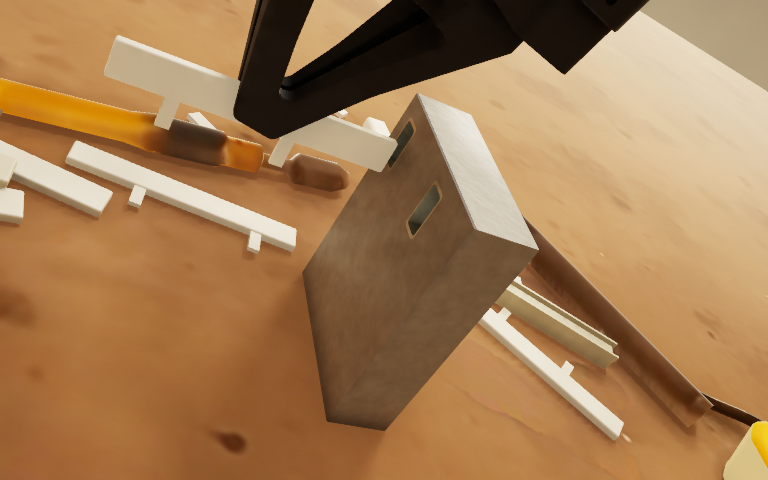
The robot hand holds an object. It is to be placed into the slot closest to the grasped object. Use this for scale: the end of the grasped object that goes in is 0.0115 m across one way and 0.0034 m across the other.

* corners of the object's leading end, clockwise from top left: [396, 138], [399, 144], [381, 173], [379, 167]
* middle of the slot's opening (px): [399, 144]
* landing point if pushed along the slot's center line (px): [398, 159]
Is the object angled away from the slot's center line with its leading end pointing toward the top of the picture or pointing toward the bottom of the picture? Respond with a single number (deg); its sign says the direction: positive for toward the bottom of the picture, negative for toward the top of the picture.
0
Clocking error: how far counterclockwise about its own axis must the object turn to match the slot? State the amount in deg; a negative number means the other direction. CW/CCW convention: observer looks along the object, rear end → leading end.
-2
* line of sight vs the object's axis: 66°
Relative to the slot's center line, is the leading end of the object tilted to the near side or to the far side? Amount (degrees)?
near side, 1°
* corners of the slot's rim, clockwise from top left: [409, 119], [414, 132], [390, 169], [385, 156]
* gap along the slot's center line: 3 mm
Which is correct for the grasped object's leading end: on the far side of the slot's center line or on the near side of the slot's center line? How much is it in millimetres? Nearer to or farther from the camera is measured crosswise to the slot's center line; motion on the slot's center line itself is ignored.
near side, 3 mm
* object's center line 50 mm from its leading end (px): [238, 101]
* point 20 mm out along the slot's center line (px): [344, 124]
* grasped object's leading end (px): [389, 156]
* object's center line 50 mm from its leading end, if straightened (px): [239, 102]
